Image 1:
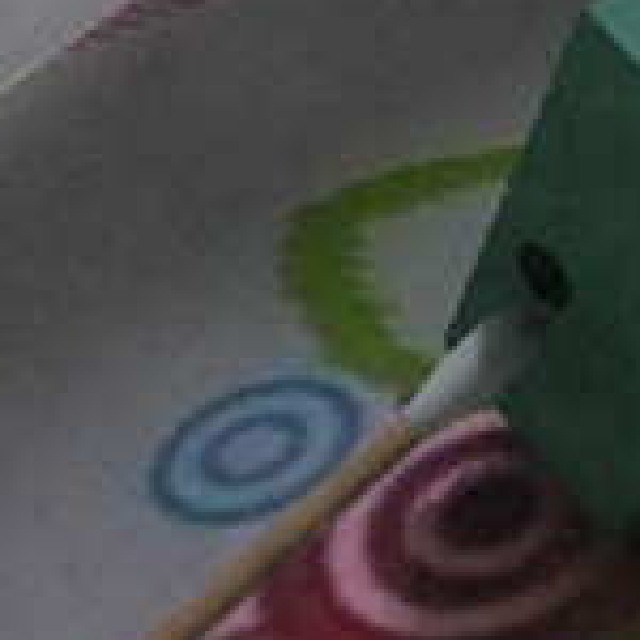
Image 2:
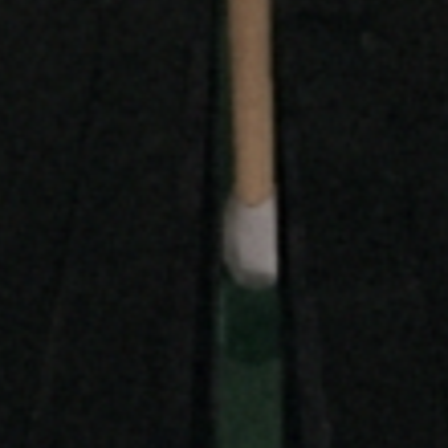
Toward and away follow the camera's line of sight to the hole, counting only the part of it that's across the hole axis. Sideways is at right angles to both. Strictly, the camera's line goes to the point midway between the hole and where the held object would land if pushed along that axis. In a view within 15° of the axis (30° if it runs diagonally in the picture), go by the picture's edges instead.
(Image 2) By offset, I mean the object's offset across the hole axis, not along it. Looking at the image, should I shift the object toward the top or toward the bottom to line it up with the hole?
Shift it toward the bottom of the image.
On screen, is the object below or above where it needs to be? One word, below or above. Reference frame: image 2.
above
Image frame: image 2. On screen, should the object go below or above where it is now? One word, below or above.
below
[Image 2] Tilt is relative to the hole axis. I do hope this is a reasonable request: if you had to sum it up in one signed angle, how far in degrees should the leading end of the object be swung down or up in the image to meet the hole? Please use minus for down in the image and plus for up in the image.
+7°
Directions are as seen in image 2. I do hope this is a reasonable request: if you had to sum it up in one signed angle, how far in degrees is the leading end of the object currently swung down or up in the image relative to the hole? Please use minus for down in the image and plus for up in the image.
-7°
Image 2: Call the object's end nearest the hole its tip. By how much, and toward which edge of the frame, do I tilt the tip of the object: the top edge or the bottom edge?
7° toward the top edge
